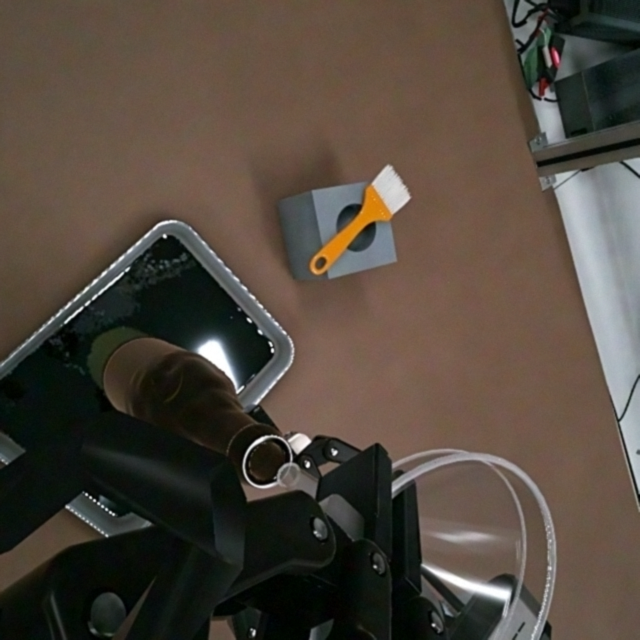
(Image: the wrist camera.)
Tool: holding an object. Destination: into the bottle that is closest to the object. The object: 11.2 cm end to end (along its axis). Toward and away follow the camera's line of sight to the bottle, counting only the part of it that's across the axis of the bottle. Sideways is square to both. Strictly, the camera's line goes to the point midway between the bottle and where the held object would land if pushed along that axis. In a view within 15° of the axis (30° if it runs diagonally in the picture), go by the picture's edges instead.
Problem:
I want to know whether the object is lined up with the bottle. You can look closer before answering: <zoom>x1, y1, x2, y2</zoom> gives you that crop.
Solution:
<zoom>210, 390, 330, 510</zoom>
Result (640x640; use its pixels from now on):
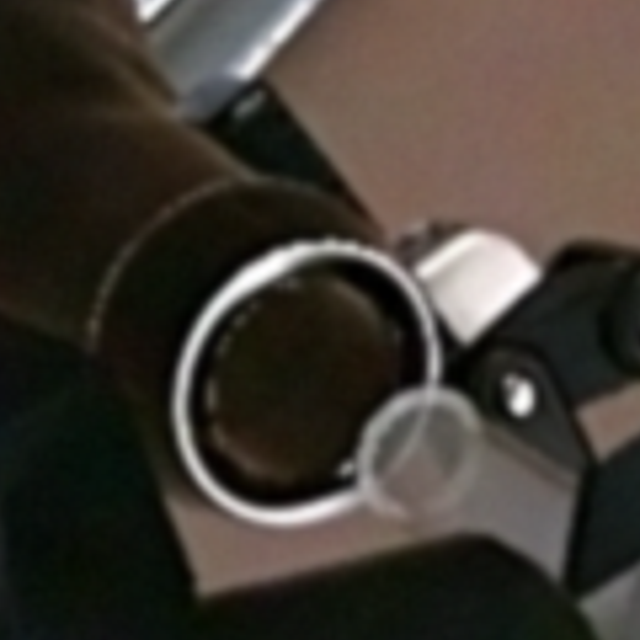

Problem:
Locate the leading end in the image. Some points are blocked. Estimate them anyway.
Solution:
(416, 450)

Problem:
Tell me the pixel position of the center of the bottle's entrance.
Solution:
(308, 383)

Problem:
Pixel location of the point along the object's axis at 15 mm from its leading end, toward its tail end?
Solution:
(490, 517)

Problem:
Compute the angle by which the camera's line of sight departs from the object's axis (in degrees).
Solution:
34

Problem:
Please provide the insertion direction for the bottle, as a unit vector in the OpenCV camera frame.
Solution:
[-0.50, -0.06, 0.87]

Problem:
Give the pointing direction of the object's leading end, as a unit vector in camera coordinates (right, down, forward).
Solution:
[-0.47, -0.12, 0.87]

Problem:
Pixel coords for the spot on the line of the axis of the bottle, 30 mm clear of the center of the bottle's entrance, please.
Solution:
(449, 483)

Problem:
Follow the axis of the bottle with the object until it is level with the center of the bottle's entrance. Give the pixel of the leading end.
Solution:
(314, 378)

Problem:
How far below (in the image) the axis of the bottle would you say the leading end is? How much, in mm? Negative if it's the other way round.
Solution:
-0.7
